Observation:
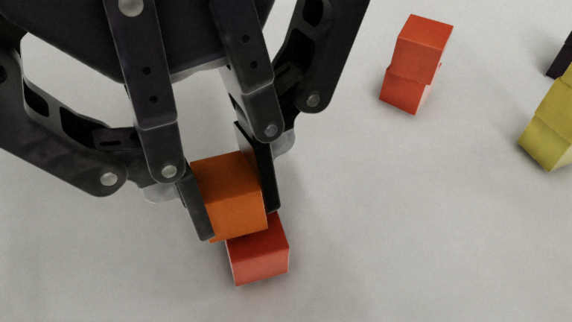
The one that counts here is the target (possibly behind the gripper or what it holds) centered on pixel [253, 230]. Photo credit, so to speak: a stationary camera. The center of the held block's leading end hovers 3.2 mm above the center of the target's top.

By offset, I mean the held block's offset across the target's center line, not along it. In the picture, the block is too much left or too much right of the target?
Too much left

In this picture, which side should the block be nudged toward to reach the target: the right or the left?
It should be nudged toward the right.

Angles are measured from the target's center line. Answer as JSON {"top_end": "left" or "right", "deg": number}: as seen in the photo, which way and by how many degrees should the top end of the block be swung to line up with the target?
{"top_end": "right", "deg": 5}

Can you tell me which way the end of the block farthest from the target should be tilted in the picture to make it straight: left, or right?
Right

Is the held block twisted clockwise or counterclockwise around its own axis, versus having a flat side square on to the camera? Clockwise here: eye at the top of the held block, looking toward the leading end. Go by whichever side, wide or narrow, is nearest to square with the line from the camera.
Clockwise

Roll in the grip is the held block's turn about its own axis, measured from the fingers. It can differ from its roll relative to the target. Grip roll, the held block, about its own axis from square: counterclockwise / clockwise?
Clockwise

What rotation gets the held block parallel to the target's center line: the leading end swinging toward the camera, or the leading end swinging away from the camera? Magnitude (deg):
Away, 6°

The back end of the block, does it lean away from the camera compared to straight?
Yes

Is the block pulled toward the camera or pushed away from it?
pushed

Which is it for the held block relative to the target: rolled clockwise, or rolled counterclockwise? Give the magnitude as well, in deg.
Clockwise, 2°

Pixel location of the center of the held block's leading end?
(234, 213)

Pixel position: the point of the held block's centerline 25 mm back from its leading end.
(224, 176)

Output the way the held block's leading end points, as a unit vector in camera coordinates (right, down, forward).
[0.08, 0.69, 0.72]

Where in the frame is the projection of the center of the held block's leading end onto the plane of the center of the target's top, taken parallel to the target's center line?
(234, 217)

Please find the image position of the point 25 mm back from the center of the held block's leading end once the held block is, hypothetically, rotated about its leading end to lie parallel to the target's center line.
(229, 181)
